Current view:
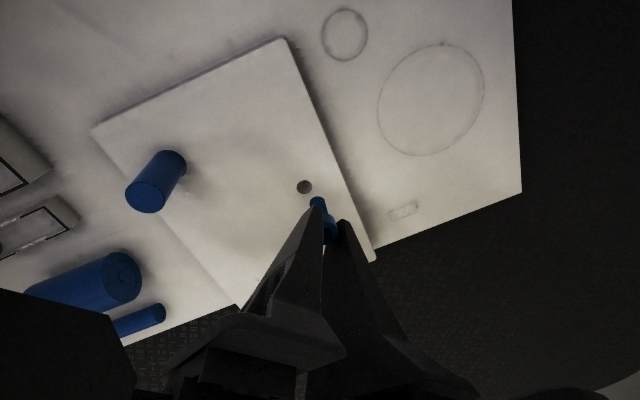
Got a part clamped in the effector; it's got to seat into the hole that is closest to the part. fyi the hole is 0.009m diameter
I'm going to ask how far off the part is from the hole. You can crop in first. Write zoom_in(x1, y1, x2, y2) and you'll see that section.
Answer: zoom_in(280, 140, 380, 240)
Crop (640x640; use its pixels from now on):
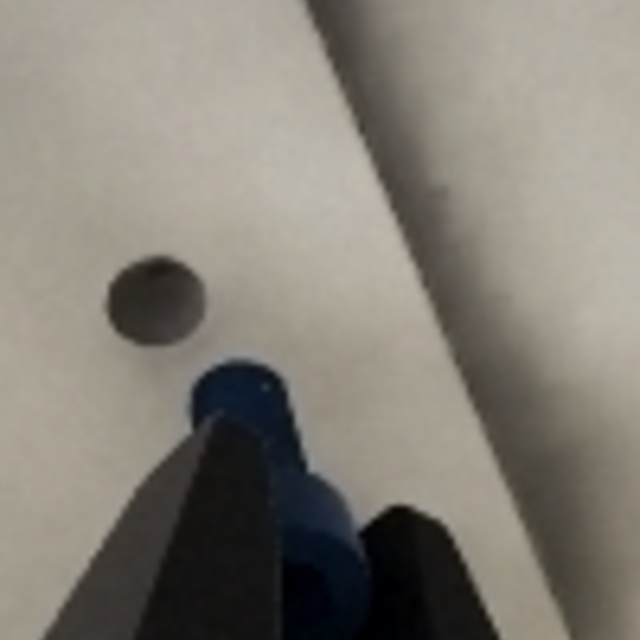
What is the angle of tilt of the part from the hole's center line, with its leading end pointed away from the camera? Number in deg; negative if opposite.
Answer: +1
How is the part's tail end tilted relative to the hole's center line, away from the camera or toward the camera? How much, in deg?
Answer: 1° toward
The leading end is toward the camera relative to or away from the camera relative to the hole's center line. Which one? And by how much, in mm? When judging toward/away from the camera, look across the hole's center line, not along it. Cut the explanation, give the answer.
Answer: 1.7 mm toward
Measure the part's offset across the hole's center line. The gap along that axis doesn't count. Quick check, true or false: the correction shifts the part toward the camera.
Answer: False
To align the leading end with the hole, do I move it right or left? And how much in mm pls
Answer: 5.3 mm left
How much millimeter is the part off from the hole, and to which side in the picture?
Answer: 5.3 mm to the right
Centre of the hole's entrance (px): (157, 303)
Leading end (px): (237, 400)
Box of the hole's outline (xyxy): [107, 259, 206, 346]
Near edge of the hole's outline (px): (148, 260)
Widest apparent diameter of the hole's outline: 100 px
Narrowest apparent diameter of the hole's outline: 87 px
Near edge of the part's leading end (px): (230, 356)
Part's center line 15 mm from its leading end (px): (260, 500)
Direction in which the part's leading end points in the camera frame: [-0.12, -0.49, 0.86]
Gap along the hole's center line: 21.4 mm
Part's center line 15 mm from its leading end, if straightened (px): (259, 504)
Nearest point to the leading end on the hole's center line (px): (176, 429)
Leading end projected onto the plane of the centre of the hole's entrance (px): (212, 276)
